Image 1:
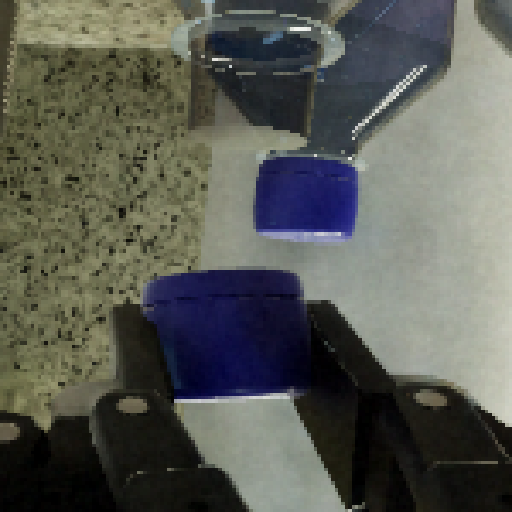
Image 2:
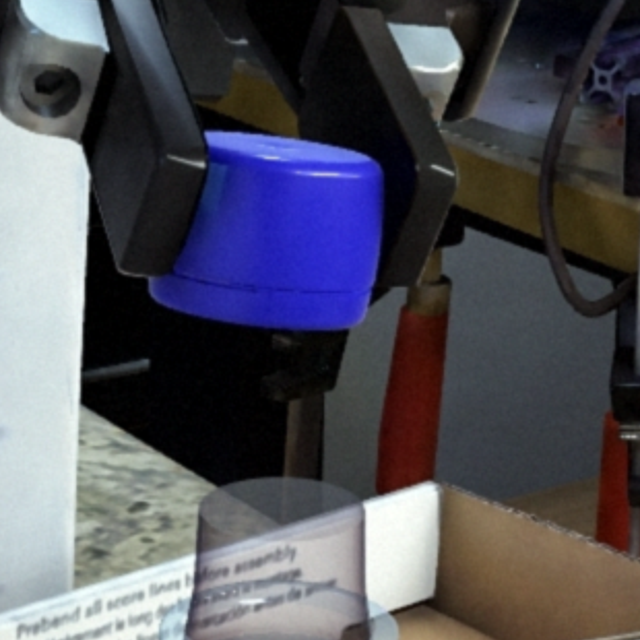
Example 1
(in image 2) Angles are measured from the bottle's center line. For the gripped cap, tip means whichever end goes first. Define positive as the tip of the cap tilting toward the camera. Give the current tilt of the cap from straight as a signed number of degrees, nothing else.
9

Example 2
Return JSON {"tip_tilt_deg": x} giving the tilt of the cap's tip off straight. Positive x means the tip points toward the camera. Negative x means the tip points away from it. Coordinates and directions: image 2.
{"tip_tilt_deg": 9}

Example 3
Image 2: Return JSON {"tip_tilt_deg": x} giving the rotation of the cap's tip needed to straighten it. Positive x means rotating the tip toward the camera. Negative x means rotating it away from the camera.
{"tip_tilt_deg": -9}

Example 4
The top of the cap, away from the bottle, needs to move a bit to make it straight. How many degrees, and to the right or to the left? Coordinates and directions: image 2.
6° to the left

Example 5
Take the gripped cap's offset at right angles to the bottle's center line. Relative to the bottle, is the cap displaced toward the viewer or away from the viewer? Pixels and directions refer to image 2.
Away from the viewer

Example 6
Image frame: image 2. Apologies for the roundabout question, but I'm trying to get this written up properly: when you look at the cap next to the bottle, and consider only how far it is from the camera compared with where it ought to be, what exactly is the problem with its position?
It's too far from the camera

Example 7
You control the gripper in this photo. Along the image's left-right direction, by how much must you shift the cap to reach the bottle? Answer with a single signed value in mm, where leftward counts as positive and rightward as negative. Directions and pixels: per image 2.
-4 mm
